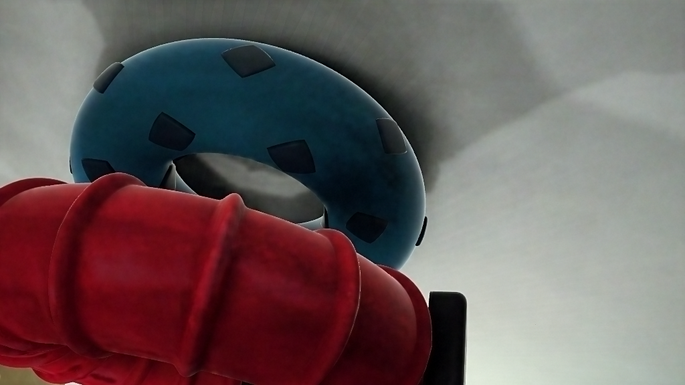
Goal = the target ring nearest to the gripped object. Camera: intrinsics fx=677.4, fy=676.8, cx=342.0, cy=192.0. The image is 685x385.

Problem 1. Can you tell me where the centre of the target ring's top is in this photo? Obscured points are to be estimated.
[232, 235]
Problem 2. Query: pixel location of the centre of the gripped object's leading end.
[219, 261]
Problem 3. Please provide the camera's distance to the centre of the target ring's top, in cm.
18.0 cm
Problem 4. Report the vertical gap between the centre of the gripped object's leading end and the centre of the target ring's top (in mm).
24.0 mm
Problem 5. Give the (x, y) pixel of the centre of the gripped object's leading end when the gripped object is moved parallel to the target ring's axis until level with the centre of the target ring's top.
[248, 177]
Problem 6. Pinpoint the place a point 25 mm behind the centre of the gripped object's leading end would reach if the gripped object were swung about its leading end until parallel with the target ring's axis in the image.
[181, 370]
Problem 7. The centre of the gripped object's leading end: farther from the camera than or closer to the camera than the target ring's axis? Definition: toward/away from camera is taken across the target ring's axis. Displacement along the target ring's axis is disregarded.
Closer
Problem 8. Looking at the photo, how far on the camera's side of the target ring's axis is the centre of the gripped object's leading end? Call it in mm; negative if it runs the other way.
+25.5
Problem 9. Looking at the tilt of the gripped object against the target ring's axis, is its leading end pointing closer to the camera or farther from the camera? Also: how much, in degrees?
Closer, 13.9°
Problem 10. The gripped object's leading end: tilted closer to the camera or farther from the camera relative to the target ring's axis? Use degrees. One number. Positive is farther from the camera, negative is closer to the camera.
-13.9
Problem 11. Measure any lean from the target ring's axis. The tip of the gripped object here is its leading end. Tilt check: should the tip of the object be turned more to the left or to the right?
right
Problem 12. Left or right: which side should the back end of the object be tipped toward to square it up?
Left
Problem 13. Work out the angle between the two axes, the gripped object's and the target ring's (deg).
14.3°
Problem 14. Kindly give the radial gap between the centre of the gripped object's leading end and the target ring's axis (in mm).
25.5 mm
